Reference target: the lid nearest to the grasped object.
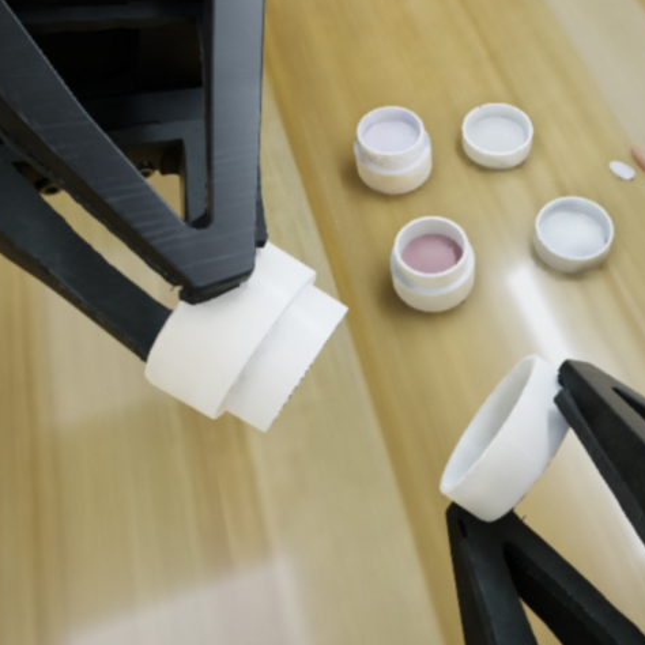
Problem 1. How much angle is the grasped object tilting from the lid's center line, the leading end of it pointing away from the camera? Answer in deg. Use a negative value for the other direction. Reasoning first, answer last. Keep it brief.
If it were straight, the grasped object would be seen about 94° from end-on
It's seen about 91° from end-on
Its back end leans 94 - 91 = 3° toward the camera, so its leading end points away from the camera
So: 3
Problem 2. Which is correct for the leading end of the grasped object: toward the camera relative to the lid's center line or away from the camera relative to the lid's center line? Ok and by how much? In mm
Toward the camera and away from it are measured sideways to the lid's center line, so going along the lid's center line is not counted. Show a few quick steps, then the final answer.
Leading end at x=308, y=369, lid at x=487, y=420
Gap along the axis ≈ 35.4 mm
Pushed straight in, it lands at x=452, y=468
Its miss has a component of 2.1 px away from the camera
Scale that way ≈ 0.89 px/mm
Offset = 2.1 / 0.89 = 2.4 mm
So: Away, 2.4 mm
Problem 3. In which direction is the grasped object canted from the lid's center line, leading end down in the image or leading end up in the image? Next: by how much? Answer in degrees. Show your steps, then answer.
Leading end at x=308, y=369
20 mm back along its center line: x=218, y=314
If it were straight, that would be at x=222, y=310
The difference has a component of 5.6 px down in the image
At about 5.3 px/mm, that's 5.6 / 5.3 = 1.1 mm
Its back end leans asin(1.1 / 20) = 3° that way, so its leading end points up in the image
So: Up, 3 degrees
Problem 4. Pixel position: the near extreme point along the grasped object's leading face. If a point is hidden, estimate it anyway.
x=305, y=371
